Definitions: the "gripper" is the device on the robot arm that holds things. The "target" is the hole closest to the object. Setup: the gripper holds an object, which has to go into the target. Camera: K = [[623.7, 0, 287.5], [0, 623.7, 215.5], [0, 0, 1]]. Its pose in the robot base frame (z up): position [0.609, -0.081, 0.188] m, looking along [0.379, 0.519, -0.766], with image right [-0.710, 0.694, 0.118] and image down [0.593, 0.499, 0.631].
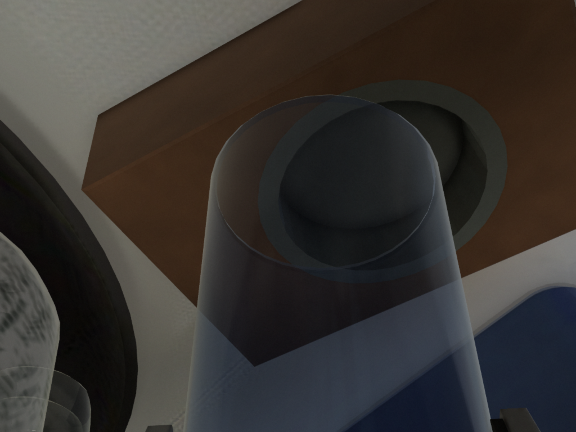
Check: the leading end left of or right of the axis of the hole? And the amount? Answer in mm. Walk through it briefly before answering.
Leading end at (324, 191), hole at (383, 194)
Gap along the axis ≈ 9.3 mm
Pushed straight in, it lands at (319, 171)
Its miss has a component of 53.9 px left
Scale that way ≈ 3.39 px/mm
Offset = 53.9 / 3.39 = 15.9 mm
So: 15.9 mm left
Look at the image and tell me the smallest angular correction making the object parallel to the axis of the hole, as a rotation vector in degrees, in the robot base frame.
[-4, -7, 0]
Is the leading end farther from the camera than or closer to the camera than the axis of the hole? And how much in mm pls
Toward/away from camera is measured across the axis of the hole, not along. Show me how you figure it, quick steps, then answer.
Leading end at (324, 191), hole at (383, 194)
Gap along the axis ≈ 9.3 mm
Pushed straight in, it lands at (319, 171)
Its miss has a component of 41.7 px closer to the camera
Scale that way ≈ 2.64 px/mm
Offset = 41.7 / 2.64 = 15.8 mm
So: 15.8 mm closer
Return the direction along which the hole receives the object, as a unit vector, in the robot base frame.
[0.00, 0.00, -1.00]
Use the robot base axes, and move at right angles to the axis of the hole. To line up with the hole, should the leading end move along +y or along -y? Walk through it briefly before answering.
Move right ≈ 15.9 mm, along [-0.90, 0.44, 0.00]
Move farther from the camera ≈ 15.8 mm, along [0.44, 0.90, 0.00]
y: 15.9 × 0.44 + 15.8 × 0.9 = 21.2 mm
So: +y
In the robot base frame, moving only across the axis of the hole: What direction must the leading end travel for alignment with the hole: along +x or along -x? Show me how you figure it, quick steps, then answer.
Move right ≈ 15.9 mm, along [-0.90, 0.44, 0.00]
Move farther from the camera ≈ 15.8 mm, along [0.44, 0.90, 0.00]
x: 15.9 × -0.9 + 15.8 × 0.44 = -7.4 mm
So: -x
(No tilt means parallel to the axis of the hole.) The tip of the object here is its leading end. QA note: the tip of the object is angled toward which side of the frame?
Right
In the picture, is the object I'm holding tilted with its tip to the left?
No
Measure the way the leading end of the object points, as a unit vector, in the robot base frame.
[-0.12, 0.07, -0.99]
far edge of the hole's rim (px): (403, 264)
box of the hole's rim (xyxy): [279, 100, 486, 270]
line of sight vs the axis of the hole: 40 deg
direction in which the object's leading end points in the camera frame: [0.01, -0.66, 0.75]
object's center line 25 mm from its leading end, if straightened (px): (340, 251)
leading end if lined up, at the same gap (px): (390, 213)
